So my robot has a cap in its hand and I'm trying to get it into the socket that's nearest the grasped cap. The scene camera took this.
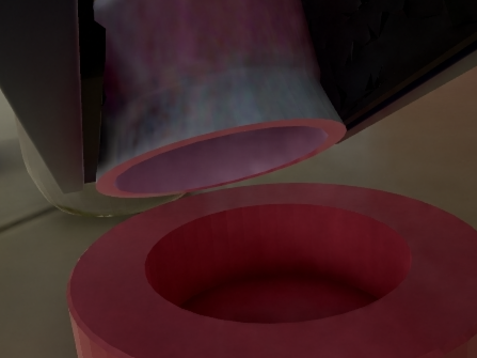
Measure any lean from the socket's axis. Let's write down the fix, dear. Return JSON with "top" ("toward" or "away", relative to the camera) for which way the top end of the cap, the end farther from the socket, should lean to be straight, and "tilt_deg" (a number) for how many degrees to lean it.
{"top": "toward", "tilt_deg": 29}

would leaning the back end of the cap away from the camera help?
no

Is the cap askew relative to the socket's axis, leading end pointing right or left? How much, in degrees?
9° right

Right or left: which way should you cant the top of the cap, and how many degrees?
Right, 9 degrees

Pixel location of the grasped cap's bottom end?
(220, 163)

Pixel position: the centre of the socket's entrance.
(273, 251)

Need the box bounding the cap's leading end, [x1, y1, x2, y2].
[95, 118, 345, 197]

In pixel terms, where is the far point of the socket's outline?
(265, 204)

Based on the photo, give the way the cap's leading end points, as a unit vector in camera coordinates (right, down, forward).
[0.21, 0.96, -0.18]

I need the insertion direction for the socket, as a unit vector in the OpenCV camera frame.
[0.11, 0.94, 0.33]

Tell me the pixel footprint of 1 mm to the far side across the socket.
2.8

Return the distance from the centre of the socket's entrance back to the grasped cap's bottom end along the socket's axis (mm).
15

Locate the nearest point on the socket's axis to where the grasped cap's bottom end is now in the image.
(267, 160)

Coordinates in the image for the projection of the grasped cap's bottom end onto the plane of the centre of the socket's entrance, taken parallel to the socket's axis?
(228, 253)
